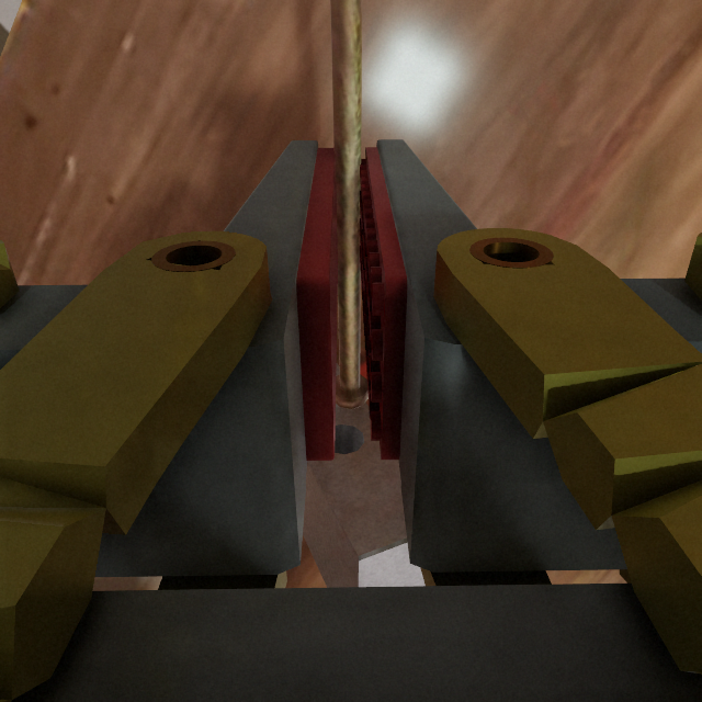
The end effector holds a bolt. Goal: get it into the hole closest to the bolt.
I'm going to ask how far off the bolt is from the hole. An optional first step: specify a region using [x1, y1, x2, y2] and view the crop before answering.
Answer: [220, 250, 480, 510]
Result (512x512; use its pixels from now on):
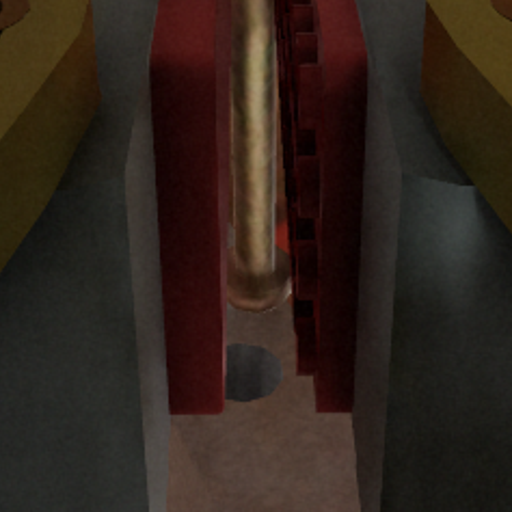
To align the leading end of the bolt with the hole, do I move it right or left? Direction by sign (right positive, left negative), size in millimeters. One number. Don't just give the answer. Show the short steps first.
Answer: Leading end at (255, 291), hole at (241, 371)
Gap along the axis ≈ 12.0 mm
Pushed straight in, it lands at (255, 368)
Its miss has a component of 13.9 px right
Scale that way ≈ 8.22 px/mm
Offset = 13.9 / 8.22 = 1.7 mm
Final answer: -1.7
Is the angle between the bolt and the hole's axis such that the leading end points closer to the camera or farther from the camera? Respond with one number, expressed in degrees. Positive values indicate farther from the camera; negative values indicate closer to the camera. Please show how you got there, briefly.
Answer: If it were straight, the bolt would be seen about 51° from end-on
It's seen about 44° from end-on
Its back end leans 51 - 44 = 7° closer to the camera, so its leading end points farther from the camera
Final answer: 7
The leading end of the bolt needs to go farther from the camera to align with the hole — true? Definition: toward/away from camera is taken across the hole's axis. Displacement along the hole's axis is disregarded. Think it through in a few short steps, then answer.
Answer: Leading end at (255, 291), hole at (241, 371)
Gap along the axis ≈ 12.0 mm
Pushed straight in, it lands at (255, 368)
Its miss has a component of 3.8 px farther from the camera
Scale that way ≈ 5.62 px/mm
Offset = 3.8 / 5.62 = 0.7 mm
Final answer: no
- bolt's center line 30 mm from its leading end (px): (253, 78)
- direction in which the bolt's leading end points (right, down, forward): [0.01, 0.75, 0.66]
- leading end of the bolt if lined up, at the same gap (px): (240, 294)
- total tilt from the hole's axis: 7°
